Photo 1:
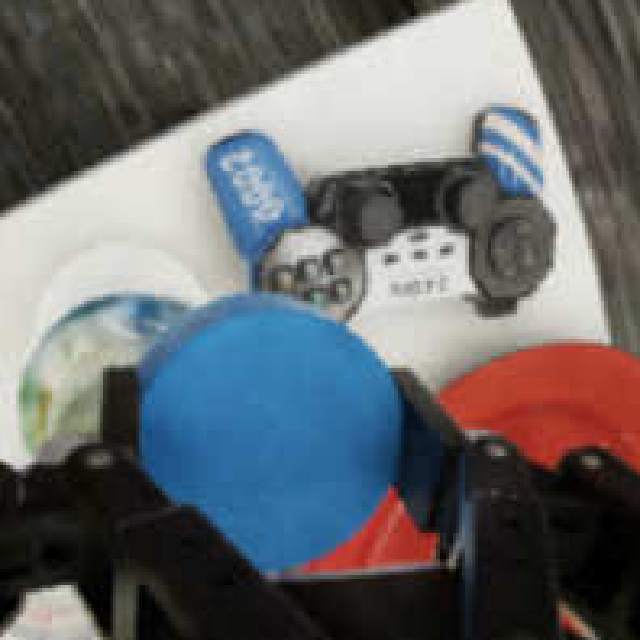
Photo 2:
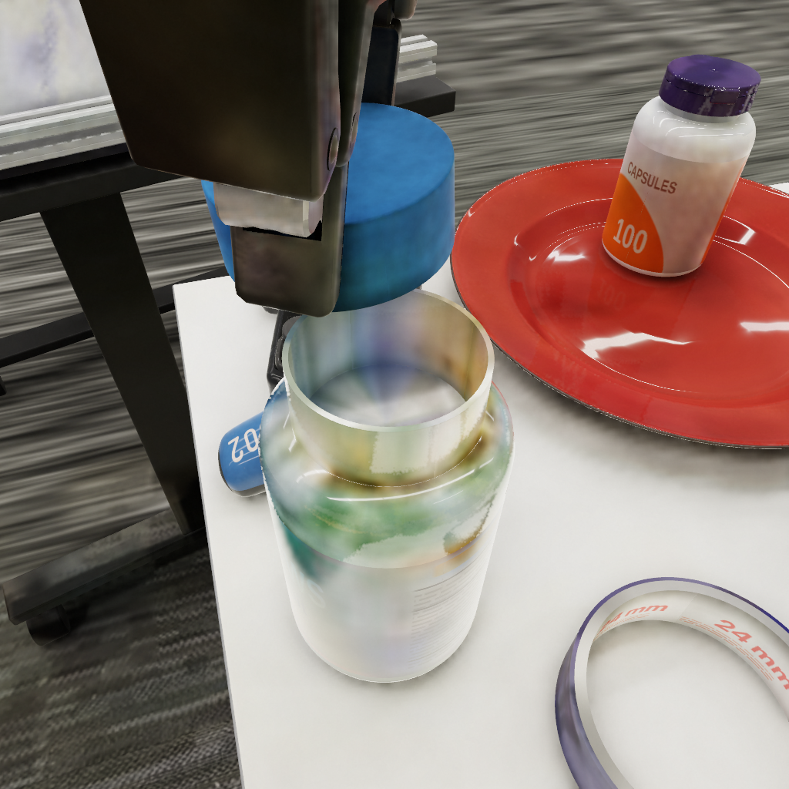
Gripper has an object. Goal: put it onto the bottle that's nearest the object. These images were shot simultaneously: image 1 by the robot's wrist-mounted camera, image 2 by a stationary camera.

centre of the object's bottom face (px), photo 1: [252, 417]
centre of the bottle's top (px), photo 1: [143, 458]
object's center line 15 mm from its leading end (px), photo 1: [265, 439]
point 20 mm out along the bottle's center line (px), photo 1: [149, 495]
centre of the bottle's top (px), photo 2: [388, 350]
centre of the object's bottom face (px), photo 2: [339, 237]
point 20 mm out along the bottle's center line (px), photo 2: [389, 285]
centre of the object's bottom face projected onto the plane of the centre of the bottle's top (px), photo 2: [341, 283]
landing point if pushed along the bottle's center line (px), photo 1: [240, 395]
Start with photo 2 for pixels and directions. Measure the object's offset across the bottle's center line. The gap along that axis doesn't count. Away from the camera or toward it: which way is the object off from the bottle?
away
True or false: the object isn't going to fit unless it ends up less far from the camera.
True
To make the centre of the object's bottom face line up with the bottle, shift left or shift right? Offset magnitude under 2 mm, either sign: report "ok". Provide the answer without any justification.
right
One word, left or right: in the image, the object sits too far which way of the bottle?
left
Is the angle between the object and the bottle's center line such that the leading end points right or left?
right
